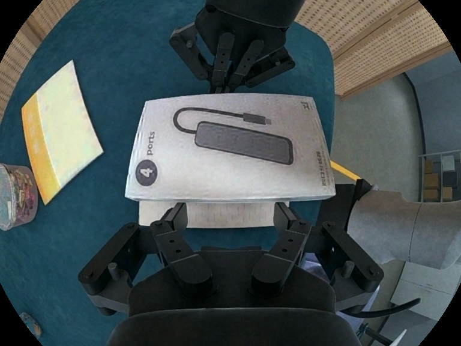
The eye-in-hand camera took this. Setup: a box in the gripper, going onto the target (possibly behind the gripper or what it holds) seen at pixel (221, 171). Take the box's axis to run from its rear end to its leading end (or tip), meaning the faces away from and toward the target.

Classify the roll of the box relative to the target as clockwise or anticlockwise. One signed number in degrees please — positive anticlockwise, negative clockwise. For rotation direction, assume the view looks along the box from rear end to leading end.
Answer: 1
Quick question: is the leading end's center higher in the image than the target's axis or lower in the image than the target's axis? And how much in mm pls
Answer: 20 mm higher
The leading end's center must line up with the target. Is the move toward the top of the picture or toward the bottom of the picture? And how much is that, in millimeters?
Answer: 20 mm down
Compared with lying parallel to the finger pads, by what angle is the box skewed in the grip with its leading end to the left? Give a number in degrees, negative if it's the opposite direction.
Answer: -1
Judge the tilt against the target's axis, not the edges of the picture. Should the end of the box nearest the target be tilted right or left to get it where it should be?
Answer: left
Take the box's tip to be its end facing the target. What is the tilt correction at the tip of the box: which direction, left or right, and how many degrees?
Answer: Left, 15°
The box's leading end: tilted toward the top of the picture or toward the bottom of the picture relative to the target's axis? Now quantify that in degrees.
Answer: 15 degrees down
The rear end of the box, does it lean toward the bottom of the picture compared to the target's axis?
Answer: no
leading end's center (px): (231, 148)
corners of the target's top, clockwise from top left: (147, 111), (289, 127), (288, 224), (138, 225)
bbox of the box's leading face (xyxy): [136, 108, 329, 201]
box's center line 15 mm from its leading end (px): (231, 140)
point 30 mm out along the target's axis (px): (226, 169)
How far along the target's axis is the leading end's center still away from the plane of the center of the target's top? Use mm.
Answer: Hard to tell when looking along the axis: probably 40 to 64 mm. A side view would help.
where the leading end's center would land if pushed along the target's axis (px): (221, 156)
